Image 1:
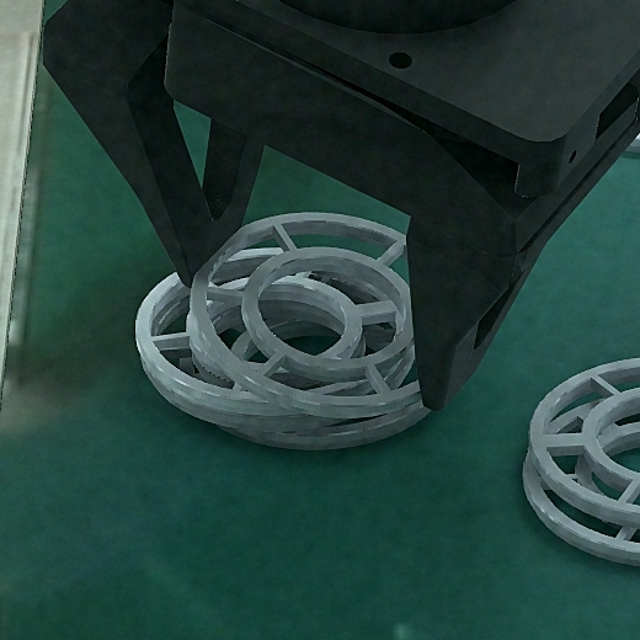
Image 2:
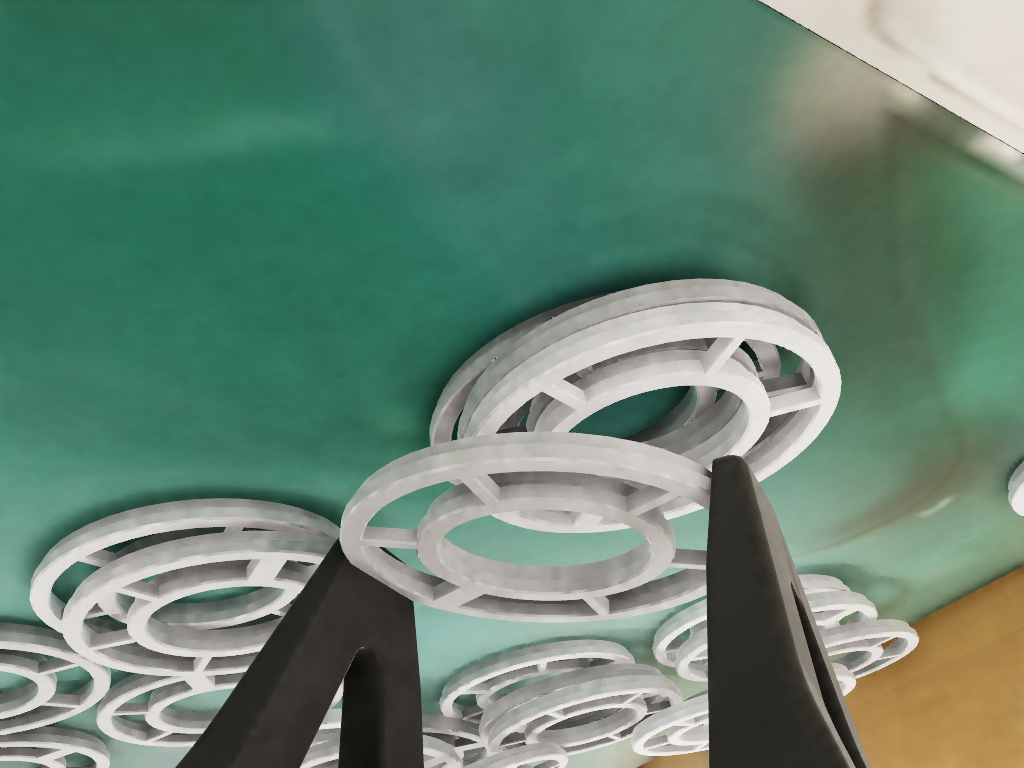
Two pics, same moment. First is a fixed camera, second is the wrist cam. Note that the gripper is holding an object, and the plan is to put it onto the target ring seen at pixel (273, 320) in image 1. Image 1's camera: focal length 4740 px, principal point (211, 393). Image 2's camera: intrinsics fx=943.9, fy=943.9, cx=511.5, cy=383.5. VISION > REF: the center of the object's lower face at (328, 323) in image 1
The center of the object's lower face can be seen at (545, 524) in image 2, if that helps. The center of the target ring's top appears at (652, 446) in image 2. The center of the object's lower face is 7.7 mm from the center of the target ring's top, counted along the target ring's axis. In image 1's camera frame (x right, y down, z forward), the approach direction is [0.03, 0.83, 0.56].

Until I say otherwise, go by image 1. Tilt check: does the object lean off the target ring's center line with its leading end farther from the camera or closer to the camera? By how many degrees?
Farther, 10°

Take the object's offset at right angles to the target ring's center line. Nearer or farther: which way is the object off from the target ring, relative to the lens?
Nearer

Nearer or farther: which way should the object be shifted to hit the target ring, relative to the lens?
Farther

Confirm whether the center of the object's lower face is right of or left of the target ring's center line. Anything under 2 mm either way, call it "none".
Right

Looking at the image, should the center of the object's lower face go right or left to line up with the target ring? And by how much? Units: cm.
Left, 1.03 cm
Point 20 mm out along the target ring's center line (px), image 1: (271, 231)
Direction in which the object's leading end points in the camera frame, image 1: [-0.11, 0.71, 0.69]
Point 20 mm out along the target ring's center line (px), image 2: (697, 582)
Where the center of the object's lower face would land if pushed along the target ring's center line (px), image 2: (532, 474)
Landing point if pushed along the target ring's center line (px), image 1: (328, 358)
